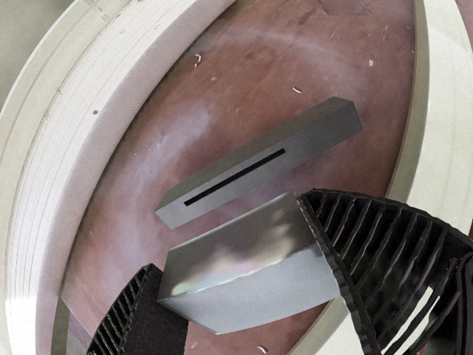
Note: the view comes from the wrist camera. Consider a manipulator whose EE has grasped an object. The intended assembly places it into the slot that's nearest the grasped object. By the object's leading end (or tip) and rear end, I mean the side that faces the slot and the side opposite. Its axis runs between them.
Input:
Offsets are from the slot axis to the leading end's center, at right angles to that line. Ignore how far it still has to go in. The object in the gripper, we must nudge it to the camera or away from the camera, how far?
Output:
To the camera, 5.2 mm.
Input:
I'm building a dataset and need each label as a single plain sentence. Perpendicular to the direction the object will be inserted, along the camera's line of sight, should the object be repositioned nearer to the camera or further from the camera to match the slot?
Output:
It should be repositioned nearer to the camera.
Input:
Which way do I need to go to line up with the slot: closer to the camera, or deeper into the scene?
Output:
Closer to the camera.
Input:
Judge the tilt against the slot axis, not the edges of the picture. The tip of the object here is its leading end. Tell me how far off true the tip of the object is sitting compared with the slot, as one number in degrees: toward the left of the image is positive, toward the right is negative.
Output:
3°
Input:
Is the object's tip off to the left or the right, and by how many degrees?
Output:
The left, 3°
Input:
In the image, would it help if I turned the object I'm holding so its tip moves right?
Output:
Yes
